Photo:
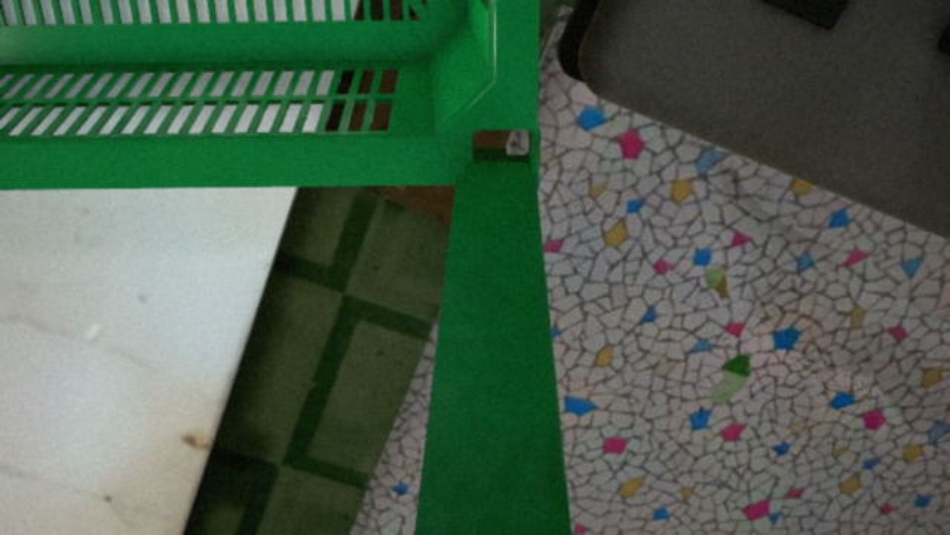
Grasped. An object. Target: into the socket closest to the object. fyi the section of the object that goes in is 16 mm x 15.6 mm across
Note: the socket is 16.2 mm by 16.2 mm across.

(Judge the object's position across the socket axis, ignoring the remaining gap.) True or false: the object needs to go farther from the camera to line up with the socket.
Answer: False
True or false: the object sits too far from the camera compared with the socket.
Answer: True
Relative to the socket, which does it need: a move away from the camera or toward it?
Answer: toward
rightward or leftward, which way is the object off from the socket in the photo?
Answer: leftward
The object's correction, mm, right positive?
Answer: 2.1 mm
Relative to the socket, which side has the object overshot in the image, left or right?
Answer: Left
